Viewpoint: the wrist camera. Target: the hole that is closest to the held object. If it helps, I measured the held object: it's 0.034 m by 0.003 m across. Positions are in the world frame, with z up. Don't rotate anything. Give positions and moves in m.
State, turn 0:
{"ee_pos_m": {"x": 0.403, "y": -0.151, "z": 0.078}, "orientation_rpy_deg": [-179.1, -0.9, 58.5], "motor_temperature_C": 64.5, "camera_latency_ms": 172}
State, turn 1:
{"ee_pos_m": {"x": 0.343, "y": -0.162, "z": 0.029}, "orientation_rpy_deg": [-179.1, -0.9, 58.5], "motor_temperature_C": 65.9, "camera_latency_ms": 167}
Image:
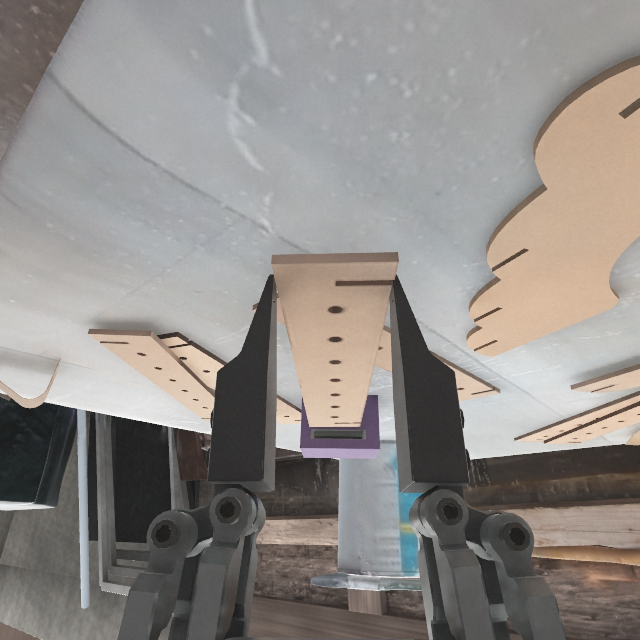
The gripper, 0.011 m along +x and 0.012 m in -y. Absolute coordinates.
{"x": 0.354, "y": -0.174, "z": 0.029}
